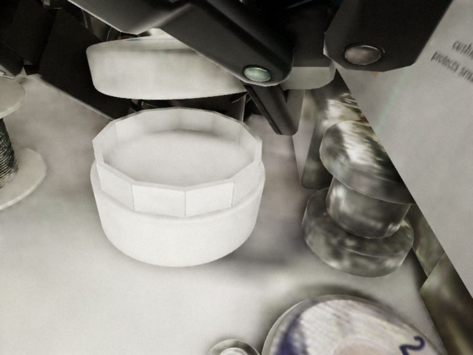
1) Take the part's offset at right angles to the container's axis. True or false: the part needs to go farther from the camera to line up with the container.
False
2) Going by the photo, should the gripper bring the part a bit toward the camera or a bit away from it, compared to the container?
A bit toward the camera, 10.2 mm.
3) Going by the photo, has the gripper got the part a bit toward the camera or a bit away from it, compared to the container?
A bit away from the camera, 10.2 mm.
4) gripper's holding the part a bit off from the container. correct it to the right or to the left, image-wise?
to the left
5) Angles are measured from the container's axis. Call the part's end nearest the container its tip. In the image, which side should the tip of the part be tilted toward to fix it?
Left
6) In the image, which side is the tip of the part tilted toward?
Right
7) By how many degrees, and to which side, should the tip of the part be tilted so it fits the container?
7° to the left
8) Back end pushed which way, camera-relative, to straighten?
Toward the camera.
